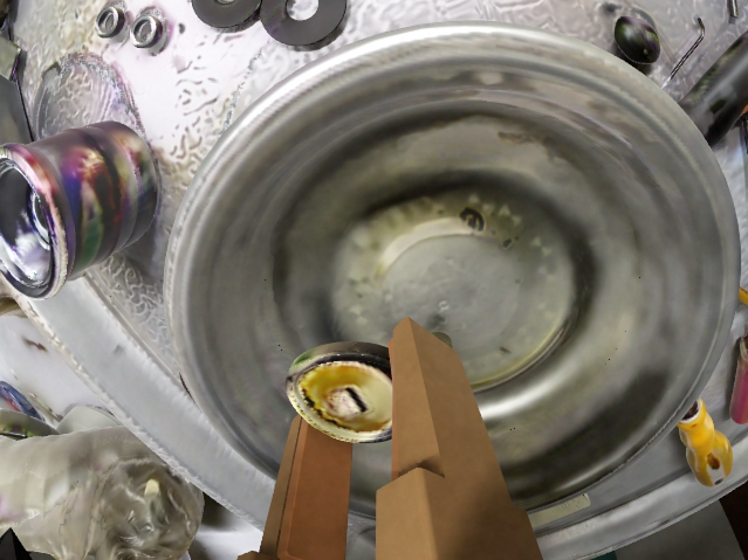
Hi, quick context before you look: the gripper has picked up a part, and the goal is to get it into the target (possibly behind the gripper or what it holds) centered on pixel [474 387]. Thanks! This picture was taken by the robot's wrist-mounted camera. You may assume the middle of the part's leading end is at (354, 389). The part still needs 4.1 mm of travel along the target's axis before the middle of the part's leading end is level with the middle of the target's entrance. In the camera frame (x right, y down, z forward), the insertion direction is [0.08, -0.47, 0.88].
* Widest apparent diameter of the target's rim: 530 px
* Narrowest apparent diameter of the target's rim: 441 px
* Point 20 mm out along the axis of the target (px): (486, 461)
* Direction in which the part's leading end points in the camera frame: [0.01, -0.47, 0.88]
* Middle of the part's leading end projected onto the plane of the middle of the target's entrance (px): (356, 376)

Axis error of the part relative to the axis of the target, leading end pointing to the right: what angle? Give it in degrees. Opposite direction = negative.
-4

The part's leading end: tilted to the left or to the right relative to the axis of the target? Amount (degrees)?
Left, 4°

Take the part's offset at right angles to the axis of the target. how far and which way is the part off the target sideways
25.7 mm left

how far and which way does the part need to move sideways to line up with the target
25.7 mm right

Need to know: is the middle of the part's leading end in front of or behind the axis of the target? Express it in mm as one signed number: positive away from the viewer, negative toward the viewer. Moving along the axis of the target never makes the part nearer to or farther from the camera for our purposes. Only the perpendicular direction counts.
-3.9

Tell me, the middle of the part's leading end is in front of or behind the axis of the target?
In front
